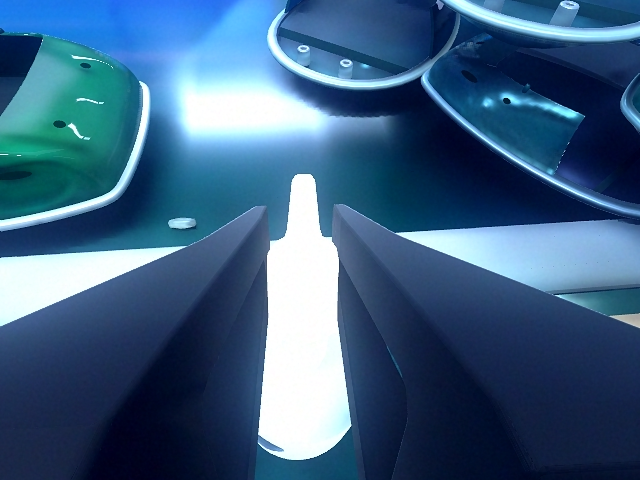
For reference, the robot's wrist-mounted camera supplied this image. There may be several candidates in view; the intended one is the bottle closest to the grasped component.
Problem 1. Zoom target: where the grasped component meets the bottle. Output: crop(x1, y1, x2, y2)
crop(100, 130, 390, 420)
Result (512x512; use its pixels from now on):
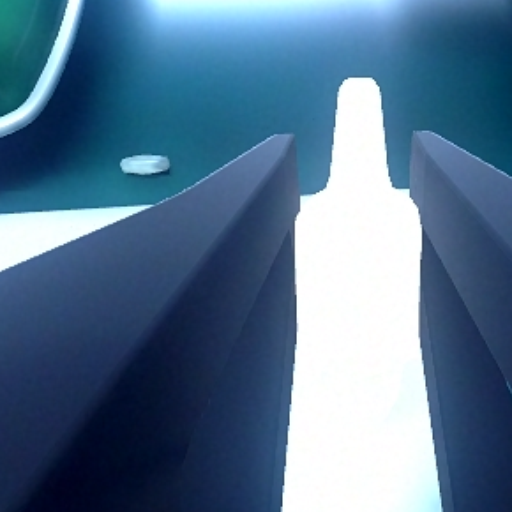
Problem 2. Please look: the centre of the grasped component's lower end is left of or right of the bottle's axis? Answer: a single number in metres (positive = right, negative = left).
0.0000
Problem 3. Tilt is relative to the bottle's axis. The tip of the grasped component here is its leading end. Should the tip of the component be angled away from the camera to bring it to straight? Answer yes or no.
yes
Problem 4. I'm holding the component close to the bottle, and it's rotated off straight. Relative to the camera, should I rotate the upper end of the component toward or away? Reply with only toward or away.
toward
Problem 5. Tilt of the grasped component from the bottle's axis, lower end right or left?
Right
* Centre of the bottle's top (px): (358, 349)
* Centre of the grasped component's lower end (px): (359, 336)
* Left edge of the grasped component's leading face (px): (297, 338)
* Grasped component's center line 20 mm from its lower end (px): (355, 205)
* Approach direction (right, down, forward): [-0.04, 0.58, 0.81]
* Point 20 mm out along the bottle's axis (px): (360, 283)
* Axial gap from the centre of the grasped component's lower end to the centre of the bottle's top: 0.0045 m
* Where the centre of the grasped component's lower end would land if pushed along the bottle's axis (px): (358, 349)
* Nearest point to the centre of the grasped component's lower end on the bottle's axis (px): (359, 336)
